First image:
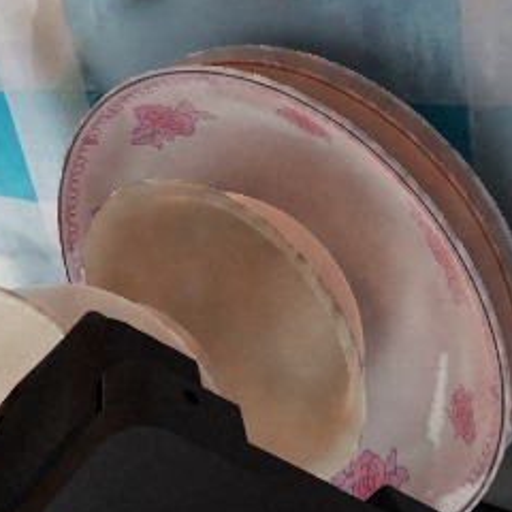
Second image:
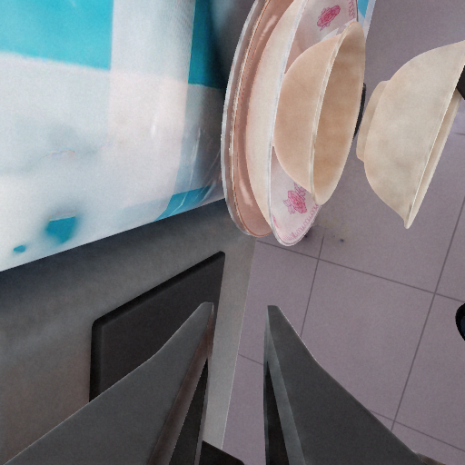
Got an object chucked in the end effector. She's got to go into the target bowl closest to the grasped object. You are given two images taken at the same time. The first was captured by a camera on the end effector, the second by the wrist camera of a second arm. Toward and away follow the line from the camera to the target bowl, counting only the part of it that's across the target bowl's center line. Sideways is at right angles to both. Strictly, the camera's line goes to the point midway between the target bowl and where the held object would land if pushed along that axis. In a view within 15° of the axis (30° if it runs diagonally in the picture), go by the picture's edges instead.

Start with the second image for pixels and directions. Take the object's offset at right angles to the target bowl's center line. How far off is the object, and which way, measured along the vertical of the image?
1.1 mm toward the top
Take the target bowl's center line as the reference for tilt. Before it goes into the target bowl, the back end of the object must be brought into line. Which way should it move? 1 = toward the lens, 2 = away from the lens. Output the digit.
2
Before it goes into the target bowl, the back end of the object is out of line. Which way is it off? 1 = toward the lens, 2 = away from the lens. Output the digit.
1
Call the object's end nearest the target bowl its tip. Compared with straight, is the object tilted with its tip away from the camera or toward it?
It's tilted with its tip away from the camera.
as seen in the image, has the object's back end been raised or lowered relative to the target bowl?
it's been lowered.
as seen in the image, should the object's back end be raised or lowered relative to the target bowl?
it should be raised.
